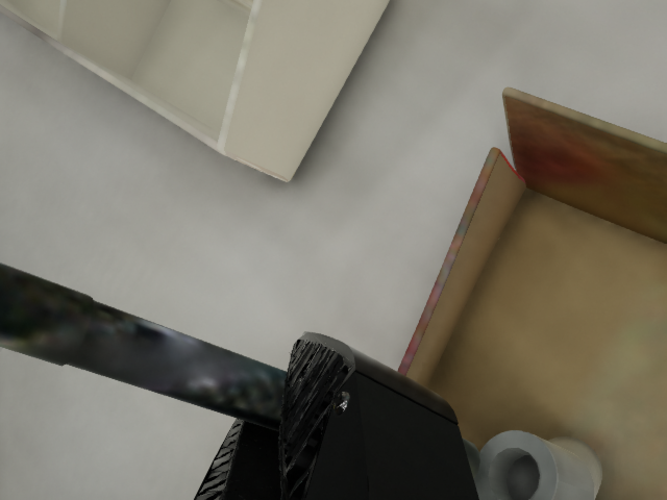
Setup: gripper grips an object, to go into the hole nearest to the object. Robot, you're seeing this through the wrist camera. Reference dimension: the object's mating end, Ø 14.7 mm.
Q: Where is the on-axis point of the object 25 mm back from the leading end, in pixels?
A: [404, 443]

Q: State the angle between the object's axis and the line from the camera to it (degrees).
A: 45

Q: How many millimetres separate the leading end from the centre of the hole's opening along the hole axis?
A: 1.6 mm

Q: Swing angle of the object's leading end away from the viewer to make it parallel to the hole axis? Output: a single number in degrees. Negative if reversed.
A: +15

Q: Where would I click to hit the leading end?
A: [466, 464]

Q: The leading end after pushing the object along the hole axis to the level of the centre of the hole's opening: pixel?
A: [469, 465]

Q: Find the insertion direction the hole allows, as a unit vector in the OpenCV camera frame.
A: [0.61, 0.37, 0.70]

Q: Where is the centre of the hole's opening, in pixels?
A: [513, 475]

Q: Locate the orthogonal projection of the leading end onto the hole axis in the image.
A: [511, 474]

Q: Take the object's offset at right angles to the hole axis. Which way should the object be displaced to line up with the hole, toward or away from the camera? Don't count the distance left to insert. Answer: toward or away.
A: toward

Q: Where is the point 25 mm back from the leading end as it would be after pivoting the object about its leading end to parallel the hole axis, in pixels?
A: [421, 449]
